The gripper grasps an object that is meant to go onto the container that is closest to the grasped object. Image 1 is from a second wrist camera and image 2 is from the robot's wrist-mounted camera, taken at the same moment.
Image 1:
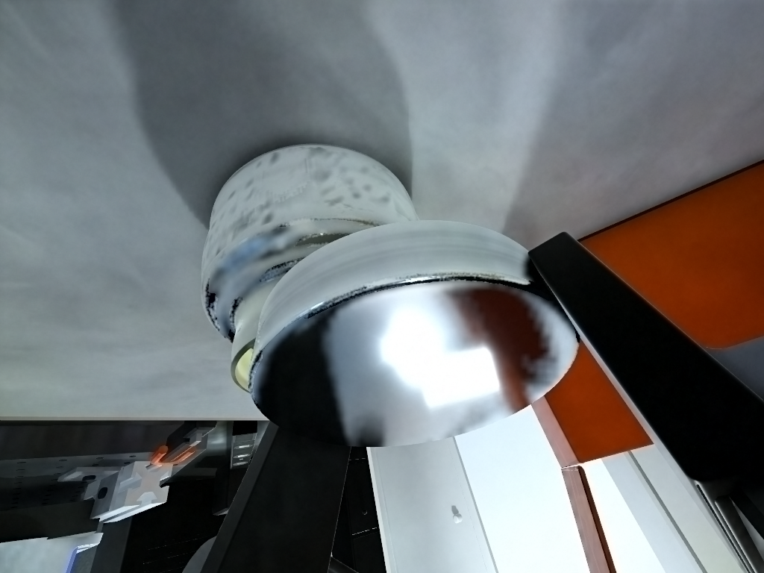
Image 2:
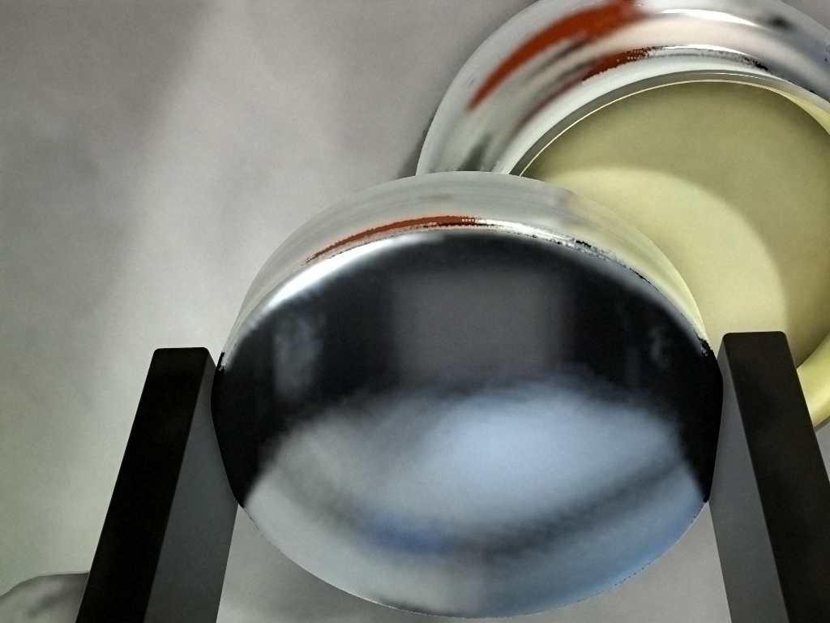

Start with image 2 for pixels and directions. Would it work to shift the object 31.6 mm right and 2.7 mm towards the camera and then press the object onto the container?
Not yet. Swing the object's tail end 2.7° right and 10.0° towards the camera, pivoting on its leading end. Then make that move, and push it straight on.
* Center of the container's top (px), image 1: (337, 367)
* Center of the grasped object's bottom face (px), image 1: (405, 338)
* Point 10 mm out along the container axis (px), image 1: (341, 399)
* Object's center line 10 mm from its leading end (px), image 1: (413, 378)
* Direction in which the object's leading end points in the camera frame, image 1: [-0.10, -0.70, 0.71]
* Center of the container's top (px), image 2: (686, 293)
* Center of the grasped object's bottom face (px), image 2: (465, 388)
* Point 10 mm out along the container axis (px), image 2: (704, 321)
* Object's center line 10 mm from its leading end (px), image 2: (463, 437)
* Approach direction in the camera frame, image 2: [0.08, -0.37, 0.93]
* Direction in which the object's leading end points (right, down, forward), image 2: [0.07, -0.53, 0.84]
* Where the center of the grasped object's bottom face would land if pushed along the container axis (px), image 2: (466, 364)
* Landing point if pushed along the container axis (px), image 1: (397, 310)
